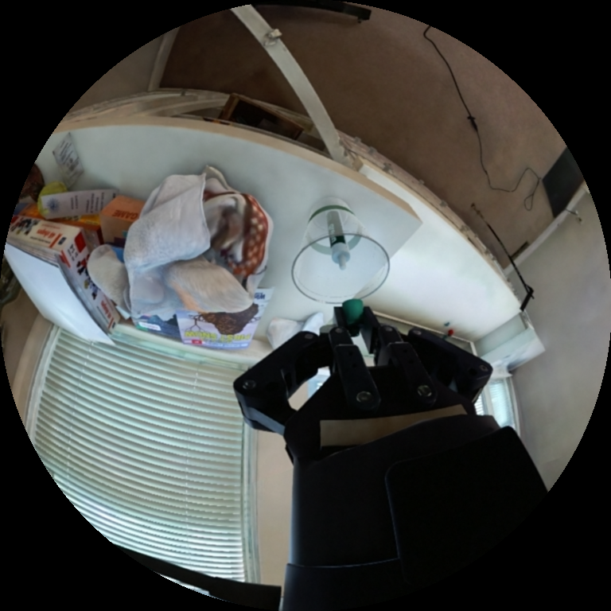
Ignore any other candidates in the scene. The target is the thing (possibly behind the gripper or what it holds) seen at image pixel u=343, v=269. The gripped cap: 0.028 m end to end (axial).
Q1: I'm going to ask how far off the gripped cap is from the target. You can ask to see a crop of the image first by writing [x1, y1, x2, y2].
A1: [300, 250, 410, 360]
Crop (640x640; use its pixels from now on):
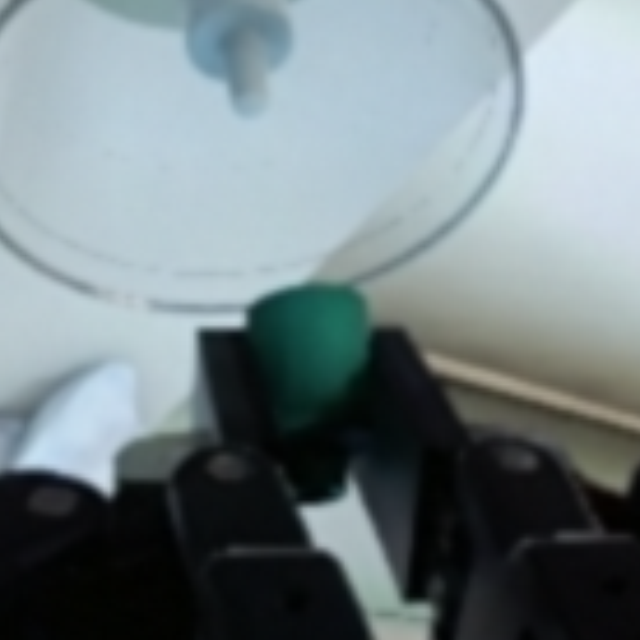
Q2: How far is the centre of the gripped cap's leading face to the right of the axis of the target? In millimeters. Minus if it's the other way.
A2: 2.6
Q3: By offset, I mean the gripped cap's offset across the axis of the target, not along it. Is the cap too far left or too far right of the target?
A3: right
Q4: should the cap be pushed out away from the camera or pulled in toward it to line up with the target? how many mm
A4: pulled in toward the camera, 3.2 mm
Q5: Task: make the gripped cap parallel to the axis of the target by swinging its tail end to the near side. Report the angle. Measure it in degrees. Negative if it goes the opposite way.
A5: 12
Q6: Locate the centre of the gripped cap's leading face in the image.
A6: [305, 305]
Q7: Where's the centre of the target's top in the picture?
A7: [252, 112]
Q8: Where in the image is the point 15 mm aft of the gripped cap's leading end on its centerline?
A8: [308, 407]
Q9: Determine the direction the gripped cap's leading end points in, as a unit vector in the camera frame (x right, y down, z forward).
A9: [0.05, -0.92, 0.39]
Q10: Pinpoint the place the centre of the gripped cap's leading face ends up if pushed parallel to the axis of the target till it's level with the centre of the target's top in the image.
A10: [271, 123]
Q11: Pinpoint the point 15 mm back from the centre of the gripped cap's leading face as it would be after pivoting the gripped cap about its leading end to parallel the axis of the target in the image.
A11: [320, 396]
